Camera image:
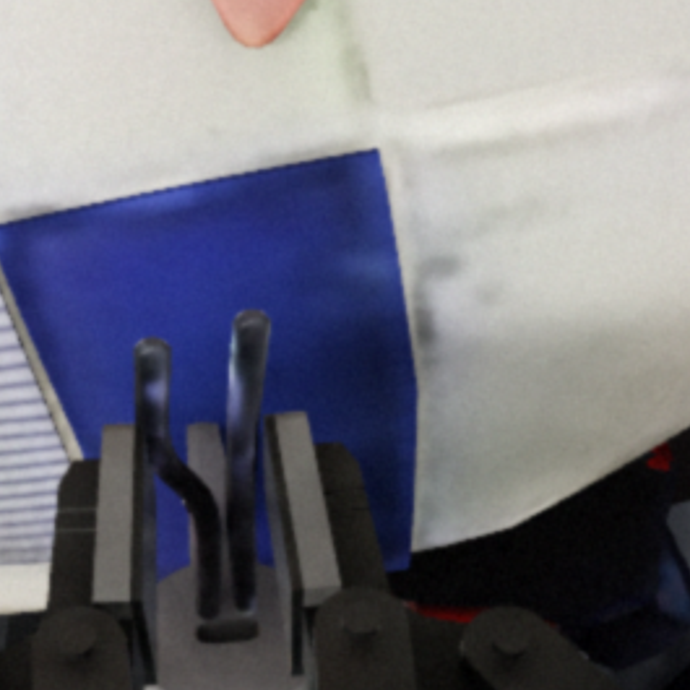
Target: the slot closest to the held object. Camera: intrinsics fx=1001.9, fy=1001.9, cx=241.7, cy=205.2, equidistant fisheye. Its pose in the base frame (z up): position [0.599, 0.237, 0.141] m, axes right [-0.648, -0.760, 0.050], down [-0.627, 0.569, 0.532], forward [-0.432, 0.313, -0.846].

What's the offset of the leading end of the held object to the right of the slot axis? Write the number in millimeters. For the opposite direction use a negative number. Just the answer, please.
0
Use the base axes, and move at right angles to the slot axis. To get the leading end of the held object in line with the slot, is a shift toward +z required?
yes
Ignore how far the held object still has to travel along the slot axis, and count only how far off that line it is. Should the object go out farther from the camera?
No
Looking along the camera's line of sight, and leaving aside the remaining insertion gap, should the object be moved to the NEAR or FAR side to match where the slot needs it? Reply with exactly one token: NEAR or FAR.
NEAR
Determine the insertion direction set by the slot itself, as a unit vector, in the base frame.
[-0.75, 0.66, 0.00]
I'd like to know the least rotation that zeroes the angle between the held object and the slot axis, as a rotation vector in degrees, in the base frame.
[0, 0, 0]
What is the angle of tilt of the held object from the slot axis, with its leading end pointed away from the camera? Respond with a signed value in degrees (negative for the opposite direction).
0
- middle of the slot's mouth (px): x=227, y=631
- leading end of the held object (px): x=227, y=613
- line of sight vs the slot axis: 34°
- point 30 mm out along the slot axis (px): x=228, y=536
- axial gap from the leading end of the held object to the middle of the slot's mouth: 2 mm
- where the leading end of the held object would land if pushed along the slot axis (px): x=227, y=618
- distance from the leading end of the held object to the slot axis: 3 mm
